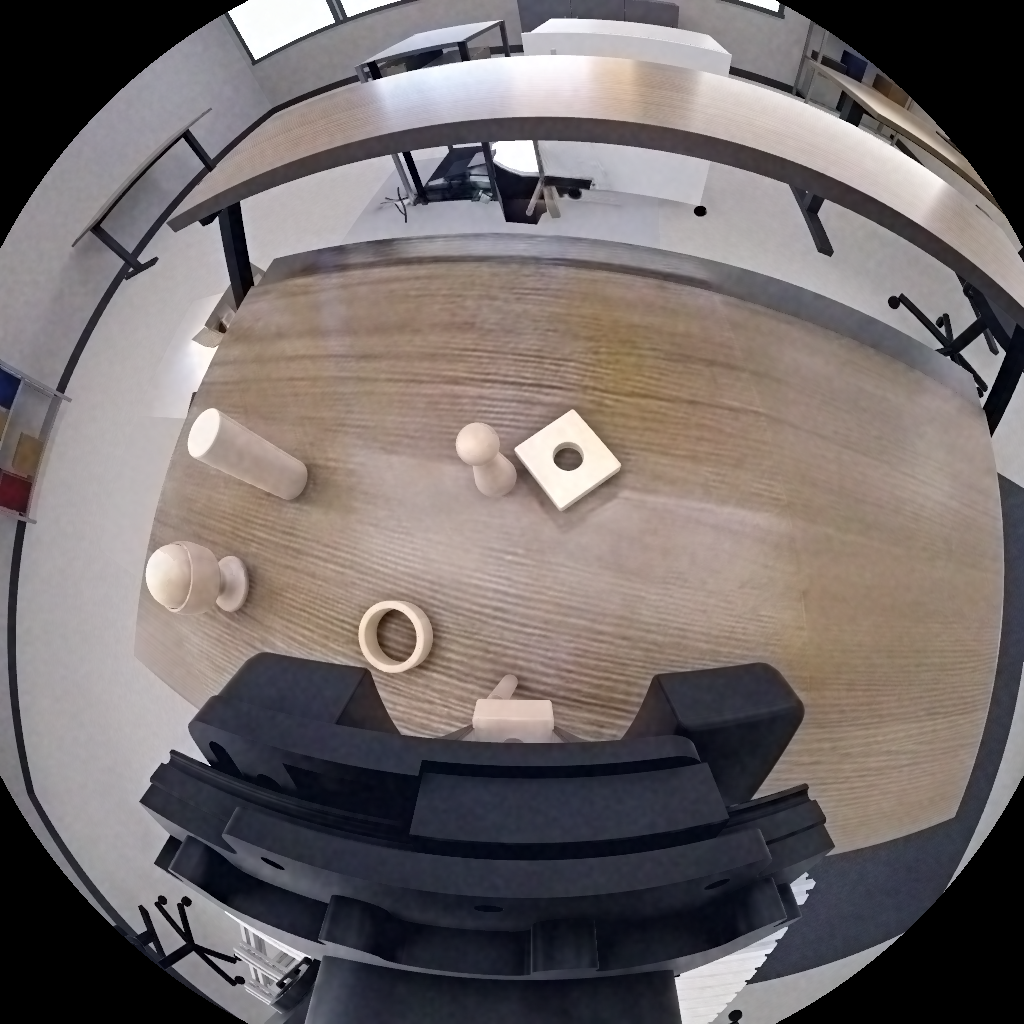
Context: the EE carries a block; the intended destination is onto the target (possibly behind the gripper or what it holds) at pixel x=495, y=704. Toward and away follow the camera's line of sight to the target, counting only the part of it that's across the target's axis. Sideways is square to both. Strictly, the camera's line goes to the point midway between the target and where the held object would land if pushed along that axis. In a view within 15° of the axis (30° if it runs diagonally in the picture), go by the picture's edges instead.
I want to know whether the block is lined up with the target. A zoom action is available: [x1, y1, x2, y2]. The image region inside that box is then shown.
[460, 660, 580, 780]
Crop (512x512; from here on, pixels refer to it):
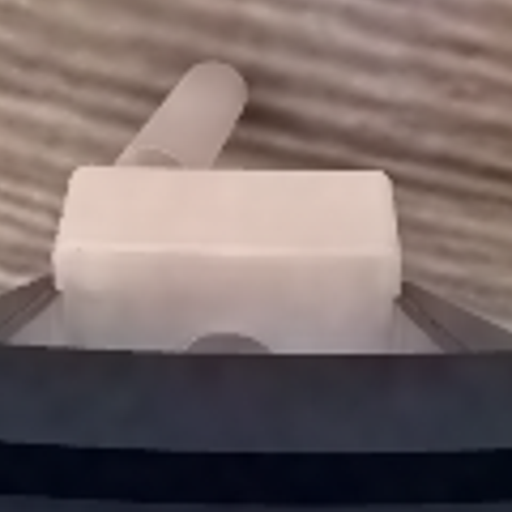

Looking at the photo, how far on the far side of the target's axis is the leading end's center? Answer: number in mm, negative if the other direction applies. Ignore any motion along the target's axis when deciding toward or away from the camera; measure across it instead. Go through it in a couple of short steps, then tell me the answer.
Leading end at [229, 293], target at [149, 187]
Gap along the axis ≈ 6.9 mm
Pushed straight on, it lands at [238, 272]
Its miss has a component of 37.1 px farther from the camera
Scale that way ≈ 9.13 px/mm
Offset = 37.1 / 9.13 = 4.1 mm
Final answer: +4.1

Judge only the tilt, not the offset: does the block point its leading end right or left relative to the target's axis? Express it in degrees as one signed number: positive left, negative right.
+11

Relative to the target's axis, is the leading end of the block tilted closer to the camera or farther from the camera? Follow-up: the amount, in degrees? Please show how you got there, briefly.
Leading end at [229, 293]
10 mm back along its center line: [226, 349]
If it were straight, that would be at [215, 326]
The difference has a component of 17.1 px farther from the camera
At about 9.82 px/mm, that's 17.1 / 9.82 = 1.7 mm
Its back end leans asin(1.7 / 10) = 10° that way, so its leading end points closer to the camera
Final answer: closer, 10°
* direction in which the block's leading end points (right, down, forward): [0.03, -0.02, 1.00]
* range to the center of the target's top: 17.7 cm
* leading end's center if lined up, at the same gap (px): [137, 205]
